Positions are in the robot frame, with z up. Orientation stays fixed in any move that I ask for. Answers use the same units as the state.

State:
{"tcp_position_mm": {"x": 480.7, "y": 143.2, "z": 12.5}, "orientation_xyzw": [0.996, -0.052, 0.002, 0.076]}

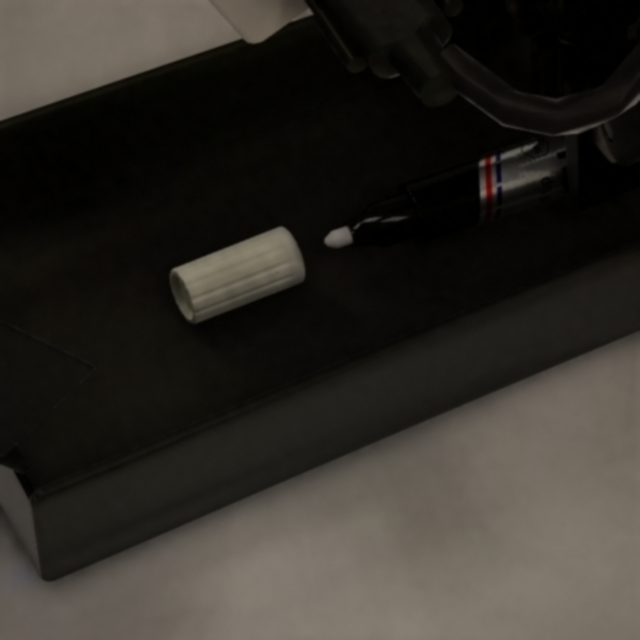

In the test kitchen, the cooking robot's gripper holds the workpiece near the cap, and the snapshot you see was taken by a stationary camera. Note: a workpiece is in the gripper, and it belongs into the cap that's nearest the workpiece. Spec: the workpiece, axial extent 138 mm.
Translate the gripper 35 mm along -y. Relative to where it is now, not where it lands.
{"x": 0.0, "y": -35.0, "z": 0.0}
